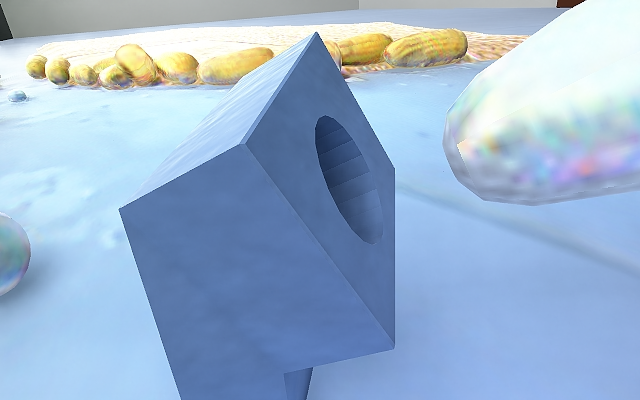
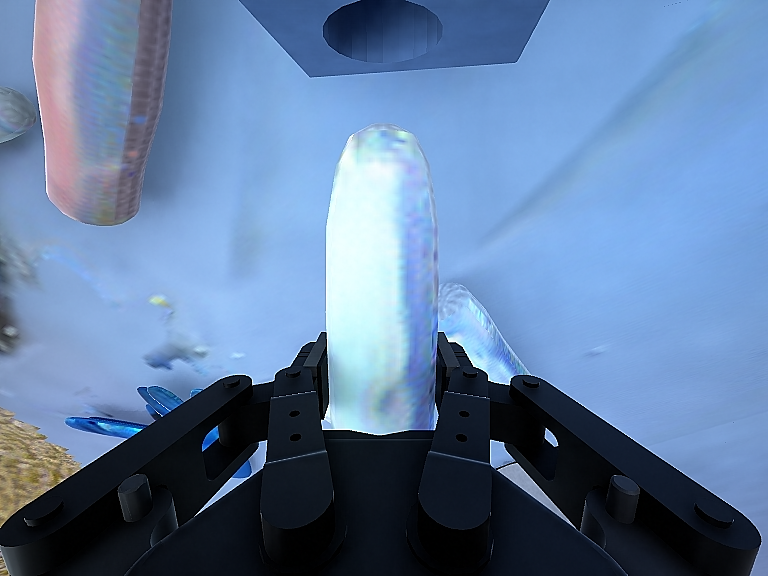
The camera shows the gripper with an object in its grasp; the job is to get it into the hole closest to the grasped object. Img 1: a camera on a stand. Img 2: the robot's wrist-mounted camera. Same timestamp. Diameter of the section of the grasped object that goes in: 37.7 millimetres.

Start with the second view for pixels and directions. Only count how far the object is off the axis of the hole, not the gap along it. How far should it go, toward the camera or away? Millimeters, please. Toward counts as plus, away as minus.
+6.4 mm
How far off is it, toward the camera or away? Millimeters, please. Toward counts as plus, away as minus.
-6.4 mm
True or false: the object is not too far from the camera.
False
